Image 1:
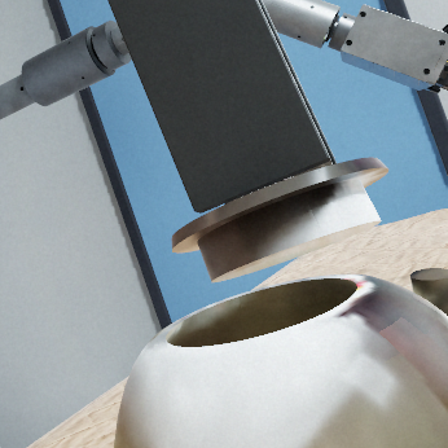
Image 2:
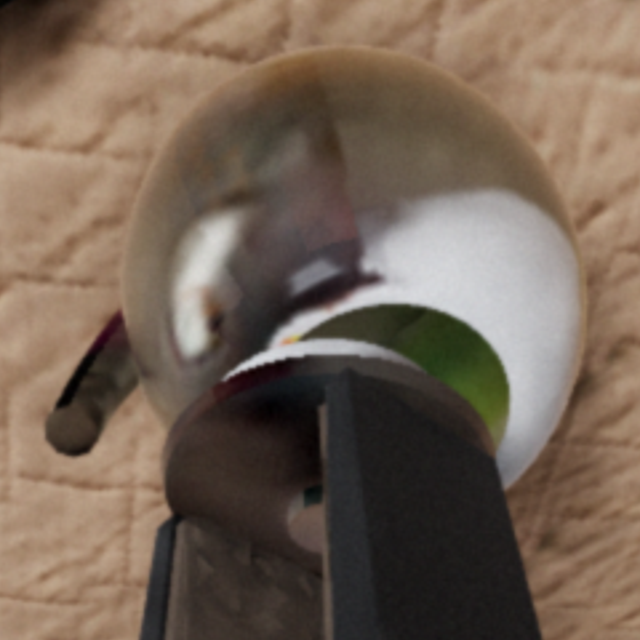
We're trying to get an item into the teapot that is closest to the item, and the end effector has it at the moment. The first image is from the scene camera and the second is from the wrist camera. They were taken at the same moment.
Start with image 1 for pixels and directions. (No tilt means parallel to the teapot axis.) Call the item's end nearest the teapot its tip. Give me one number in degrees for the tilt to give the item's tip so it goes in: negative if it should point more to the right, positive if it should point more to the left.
+3°
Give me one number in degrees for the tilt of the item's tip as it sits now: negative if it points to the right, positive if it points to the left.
-3°
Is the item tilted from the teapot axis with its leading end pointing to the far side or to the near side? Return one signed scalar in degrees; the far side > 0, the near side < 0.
-13
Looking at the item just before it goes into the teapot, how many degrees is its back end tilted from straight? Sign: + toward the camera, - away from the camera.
-13°
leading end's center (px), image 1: [293, 253]
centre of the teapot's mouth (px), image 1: [257, 311]
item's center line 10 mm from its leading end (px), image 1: [274, 208]
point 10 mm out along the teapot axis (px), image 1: [241, 264]
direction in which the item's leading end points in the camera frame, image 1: [0.31, 0.91, -0.27]
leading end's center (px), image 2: [327, 431]
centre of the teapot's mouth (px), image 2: [385, 418]
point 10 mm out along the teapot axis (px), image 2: [395, 455]
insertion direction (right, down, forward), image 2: [-0.12, -0.53, 0.84]
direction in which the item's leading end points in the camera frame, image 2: [-0.04, -0.71, 0.71]
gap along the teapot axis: 9.0 mm
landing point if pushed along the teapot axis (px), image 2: [321, 398]
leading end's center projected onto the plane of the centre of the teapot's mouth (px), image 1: [308, 294]
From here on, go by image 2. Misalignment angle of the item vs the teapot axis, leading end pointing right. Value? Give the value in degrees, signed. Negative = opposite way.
7
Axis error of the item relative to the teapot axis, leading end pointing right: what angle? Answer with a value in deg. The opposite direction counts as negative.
7
